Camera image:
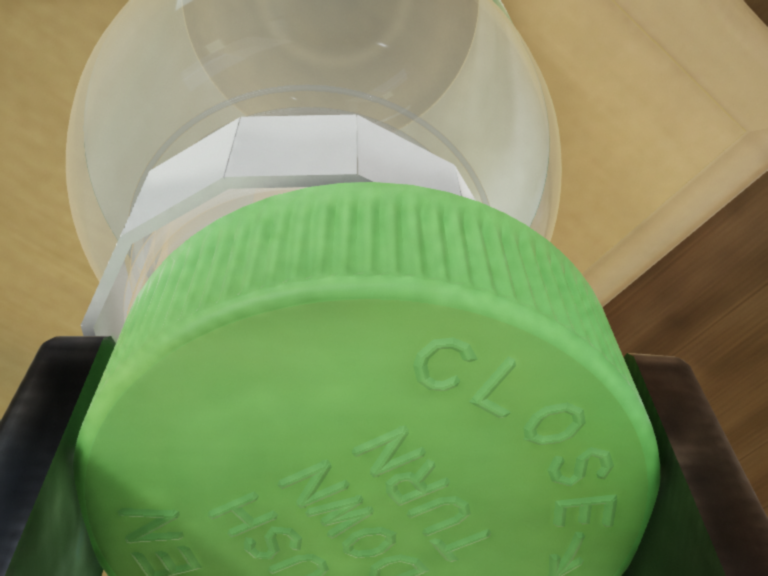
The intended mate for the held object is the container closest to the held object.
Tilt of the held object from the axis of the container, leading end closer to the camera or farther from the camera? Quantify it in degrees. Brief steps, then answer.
If it were straight, the held object would be seen about 43° from end-on
It's seen about 43° from end-on
Its rear end leans 43 - 43 = 0°
So: 0°
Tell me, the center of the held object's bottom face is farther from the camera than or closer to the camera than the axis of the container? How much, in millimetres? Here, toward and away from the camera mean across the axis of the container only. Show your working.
Leading end at (368, 399), container at (306, 364)
Gap along the axis ≈ 3.2 mm
Pushed straight on, it lands at (367, 381)
Its miss has a component of 15.7 px farther from the camera
Scale that way ≈ 6.16 px/mm
Offset = 15.7 / 6.16 = 2.5 mm
So: 2.5 mm farther
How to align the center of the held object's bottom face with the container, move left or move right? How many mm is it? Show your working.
Leading end at (368, 399), container at (306, 364)
Gap along the axis ≈ 3.2 mm
Pushed straight on, it lands at (367, 381)
Its miss has a component of 61.7 px right
Scale that way ≈ 8.18 px/mm
Offset = 61.7 / 8.18 = 7.5 mm
So: 7.5 mm left
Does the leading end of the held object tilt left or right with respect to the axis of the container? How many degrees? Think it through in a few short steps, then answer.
Leading end at (368, 399)
10 mm back along its center line: (368, 461)
If it were straight, that would be at (369, 462)
The difference has a component of 1.3 px left
At about 9.06 px/mm, that's 1.3 / 9.06 = 0.1 mm
Its rear end leans asin(0.1 / 10) = 1° that way, so its leading end points right
So: 1° right
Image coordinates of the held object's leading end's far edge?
(359, 555)
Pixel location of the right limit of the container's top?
(522, 368)
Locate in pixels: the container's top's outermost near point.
(305, 167)
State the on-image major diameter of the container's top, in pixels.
439
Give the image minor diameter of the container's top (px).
332
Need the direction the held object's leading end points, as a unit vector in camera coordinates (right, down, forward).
[-0.02, -0.57, 0.82]
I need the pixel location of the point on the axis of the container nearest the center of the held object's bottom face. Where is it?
(304, 382)
